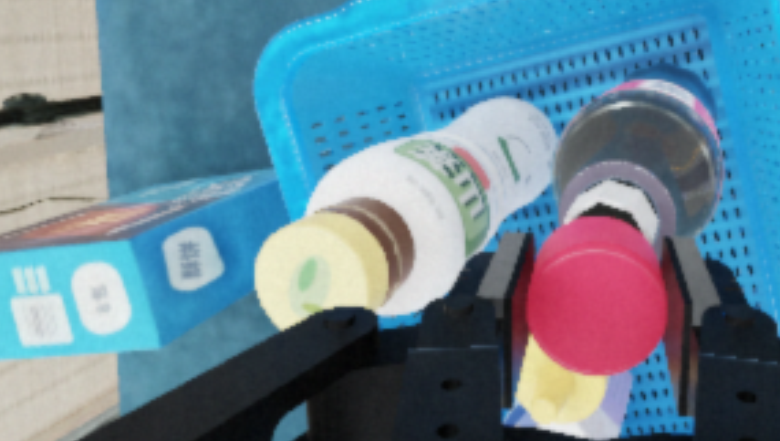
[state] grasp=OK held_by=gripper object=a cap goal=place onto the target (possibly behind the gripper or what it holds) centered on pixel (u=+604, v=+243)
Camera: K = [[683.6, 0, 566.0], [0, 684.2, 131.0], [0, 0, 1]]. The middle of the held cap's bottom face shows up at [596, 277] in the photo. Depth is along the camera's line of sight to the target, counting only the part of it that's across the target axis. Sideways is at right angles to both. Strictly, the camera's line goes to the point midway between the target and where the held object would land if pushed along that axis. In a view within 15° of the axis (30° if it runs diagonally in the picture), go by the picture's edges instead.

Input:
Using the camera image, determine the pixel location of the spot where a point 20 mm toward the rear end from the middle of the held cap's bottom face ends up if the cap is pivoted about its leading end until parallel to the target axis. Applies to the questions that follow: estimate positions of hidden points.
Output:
[581, 312]
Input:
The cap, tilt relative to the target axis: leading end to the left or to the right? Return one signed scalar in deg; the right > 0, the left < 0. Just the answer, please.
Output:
-8
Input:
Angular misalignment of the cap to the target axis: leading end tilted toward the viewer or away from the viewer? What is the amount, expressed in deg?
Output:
away, 4 degrees
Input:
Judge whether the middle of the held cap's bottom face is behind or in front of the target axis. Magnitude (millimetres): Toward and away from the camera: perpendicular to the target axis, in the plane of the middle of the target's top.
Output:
behind, 3 mm
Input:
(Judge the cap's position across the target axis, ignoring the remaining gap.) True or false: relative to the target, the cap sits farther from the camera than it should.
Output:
True
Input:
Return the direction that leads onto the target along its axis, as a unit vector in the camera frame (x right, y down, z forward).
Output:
[0.20, -0.17, 0.96]
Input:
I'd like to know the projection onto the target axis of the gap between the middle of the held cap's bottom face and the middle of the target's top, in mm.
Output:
14 mm
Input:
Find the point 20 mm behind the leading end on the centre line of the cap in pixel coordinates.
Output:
[596, 313]
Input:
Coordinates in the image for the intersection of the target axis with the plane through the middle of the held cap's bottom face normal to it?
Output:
[596, 262]
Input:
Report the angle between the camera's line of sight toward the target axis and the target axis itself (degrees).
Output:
21 degrees
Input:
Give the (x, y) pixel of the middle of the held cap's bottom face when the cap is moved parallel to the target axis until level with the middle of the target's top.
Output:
[605, 256]
